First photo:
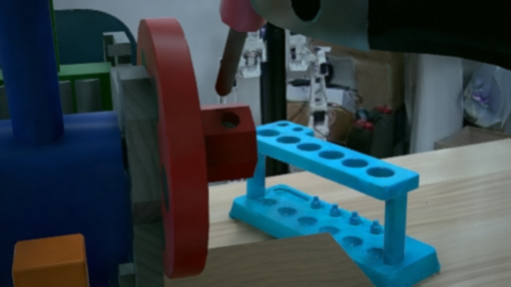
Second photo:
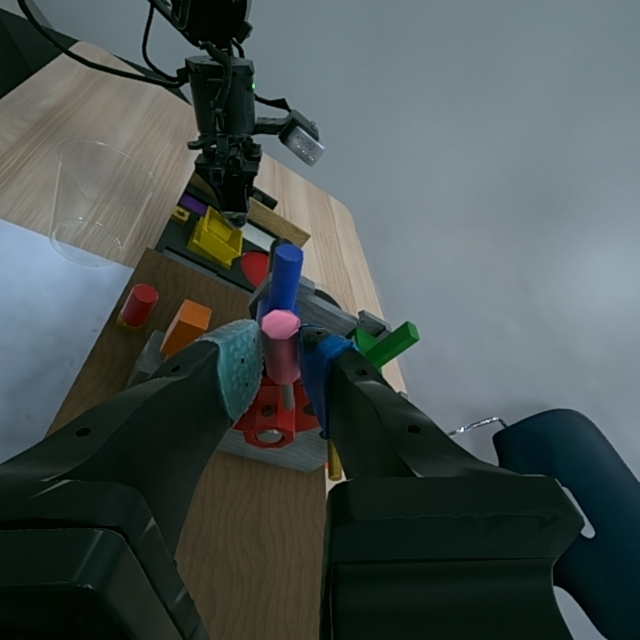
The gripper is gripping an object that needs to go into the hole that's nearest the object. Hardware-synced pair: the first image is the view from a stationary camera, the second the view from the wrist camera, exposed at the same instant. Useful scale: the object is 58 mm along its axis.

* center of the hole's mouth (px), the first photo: [229, 120]
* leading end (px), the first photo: [222, 92]
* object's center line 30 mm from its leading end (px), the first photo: [242, 17]
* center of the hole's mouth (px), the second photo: [267, 411]
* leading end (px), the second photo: [288, 407]
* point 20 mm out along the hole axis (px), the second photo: [261, 385]
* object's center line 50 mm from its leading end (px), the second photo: [281, 338]
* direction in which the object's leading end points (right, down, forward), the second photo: [-0.03, 0.64, 0.77]
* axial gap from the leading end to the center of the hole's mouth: 1.3 mm
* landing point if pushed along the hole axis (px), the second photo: [288, 408]
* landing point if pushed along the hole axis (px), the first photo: [221, 95]
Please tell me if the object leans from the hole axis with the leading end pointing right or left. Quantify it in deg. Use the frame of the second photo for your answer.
left, 1°
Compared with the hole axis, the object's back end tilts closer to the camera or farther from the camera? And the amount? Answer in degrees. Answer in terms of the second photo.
closer, 5°
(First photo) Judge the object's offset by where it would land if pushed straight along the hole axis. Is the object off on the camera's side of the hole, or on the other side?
the other side
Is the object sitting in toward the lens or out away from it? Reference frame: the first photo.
out
